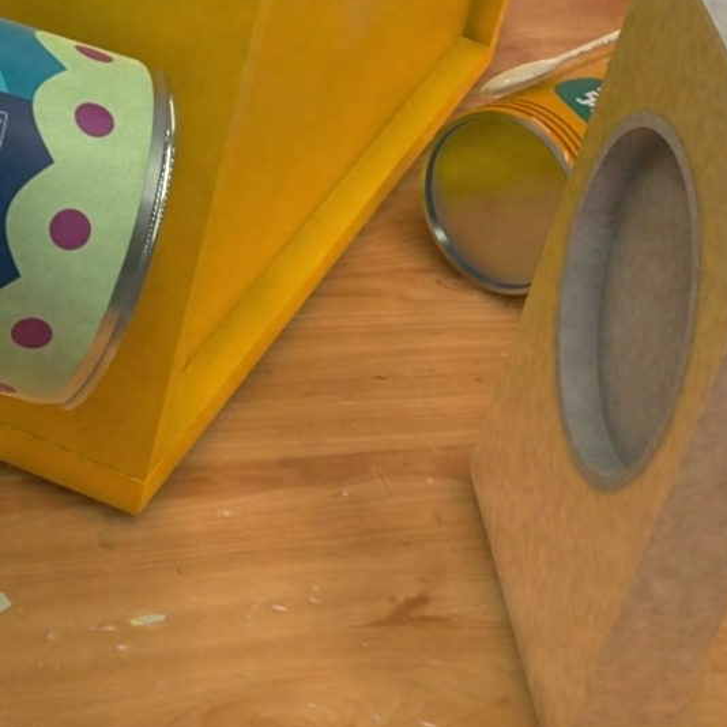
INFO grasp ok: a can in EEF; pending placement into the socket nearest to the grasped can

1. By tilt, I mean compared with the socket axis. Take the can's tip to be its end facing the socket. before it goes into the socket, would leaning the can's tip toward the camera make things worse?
no
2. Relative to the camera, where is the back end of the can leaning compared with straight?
Toward the camera
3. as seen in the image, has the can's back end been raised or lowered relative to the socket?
it's been raised.
